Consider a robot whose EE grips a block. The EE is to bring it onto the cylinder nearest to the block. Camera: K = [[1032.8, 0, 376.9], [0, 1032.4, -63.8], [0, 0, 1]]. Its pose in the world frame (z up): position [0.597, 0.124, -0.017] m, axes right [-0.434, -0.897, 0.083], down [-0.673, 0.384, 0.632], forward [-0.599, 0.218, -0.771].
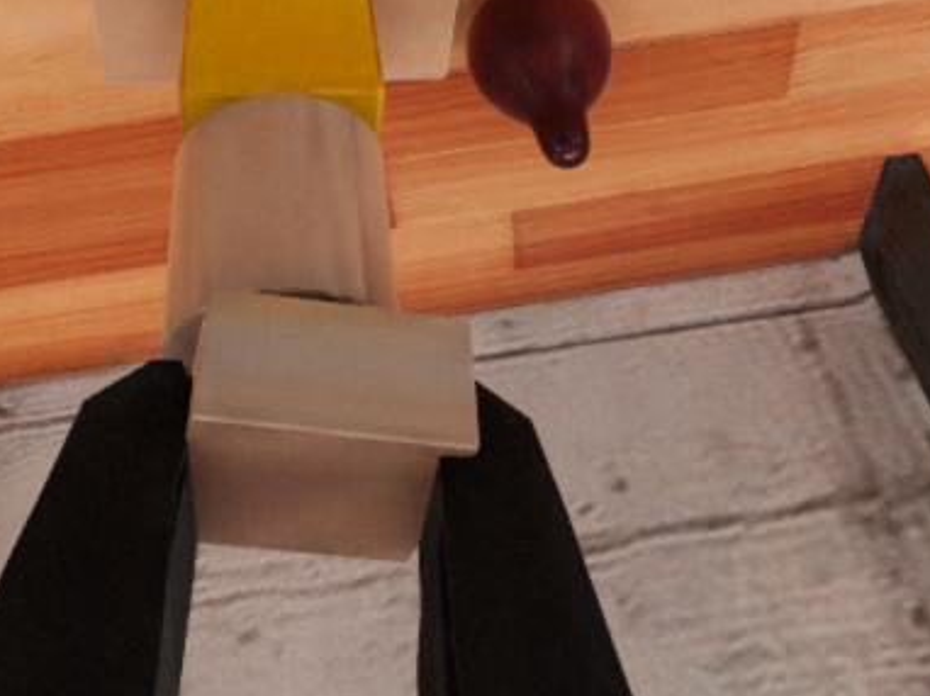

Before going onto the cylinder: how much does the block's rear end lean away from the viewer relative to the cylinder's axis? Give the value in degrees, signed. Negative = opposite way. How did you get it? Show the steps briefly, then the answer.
Leading end at (318, 369)
10 mm back along its center line: (314, 454)
If it were straight, that would be at (322, 454)
The difference has a component of 0.2 px toward the viewer
At about 4.11 px/mm, that's 0.2 / 4.11 = 0.0 mm
Its rear end leans asin(0.0 / 10) = 0° that way
Final answer: 0
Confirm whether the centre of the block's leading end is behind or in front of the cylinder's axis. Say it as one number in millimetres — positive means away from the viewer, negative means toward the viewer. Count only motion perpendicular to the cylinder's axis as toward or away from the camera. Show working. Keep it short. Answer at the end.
Leading end at (318, 369), cylinder at (282, 358)
Gap along the axis ≈ 2.4 mm
Pushed straight on, it lands at (317, 349)
Its miss has a component of 6.9 px toward the viewer
Scale that way ≈ 4.29 px/mm
Offset = 6.9 / 4.29 = 1.6 mm
Final answer: -1.6
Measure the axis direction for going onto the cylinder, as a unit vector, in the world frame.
[0.00, 0.00, -1.00]
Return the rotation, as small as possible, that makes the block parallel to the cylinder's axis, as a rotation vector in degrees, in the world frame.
[4, -3, 0]
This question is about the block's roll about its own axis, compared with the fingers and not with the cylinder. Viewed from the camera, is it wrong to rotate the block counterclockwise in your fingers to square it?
No
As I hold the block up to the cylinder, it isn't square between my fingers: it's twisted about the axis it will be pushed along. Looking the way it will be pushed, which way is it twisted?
Clockwise
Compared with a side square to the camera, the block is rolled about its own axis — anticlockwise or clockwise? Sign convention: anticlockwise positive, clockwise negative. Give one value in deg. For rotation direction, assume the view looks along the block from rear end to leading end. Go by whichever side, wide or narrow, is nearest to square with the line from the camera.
-9
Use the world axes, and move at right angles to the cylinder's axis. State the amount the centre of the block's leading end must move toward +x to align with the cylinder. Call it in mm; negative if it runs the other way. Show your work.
Move to the right ≈ -4.2 mm, along [-0.47, -0.89, 0.00]
Move away from the viewer ≈ 1.6 mm, along [-0.89, 0.47, 0.00]
x: -4.2 × -0.47 + 1.6 × -0.89 = 0.5 mm
Final answer: +0.5
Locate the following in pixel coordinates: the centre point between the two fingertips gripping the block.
(315, 426)
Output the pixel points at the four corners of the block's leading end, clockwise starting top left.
(210, 284), (471, 317), (408, 439), (181, 414)
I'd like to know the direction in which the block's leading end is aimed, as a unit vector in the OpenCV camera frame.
[0.00, -0.63, 0.78]
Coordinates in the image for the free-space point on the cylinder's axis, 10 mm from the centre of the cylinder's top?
(284, 442)
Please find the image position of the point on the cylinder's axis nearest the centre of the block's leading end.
(283, 378)
